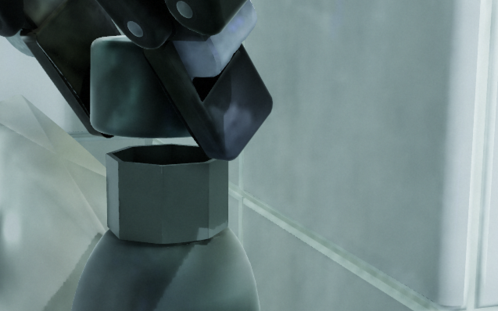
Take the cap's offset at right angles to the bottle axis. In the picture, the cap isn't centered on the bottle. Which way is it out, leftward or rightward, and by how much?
Leftward, 1.1 mm
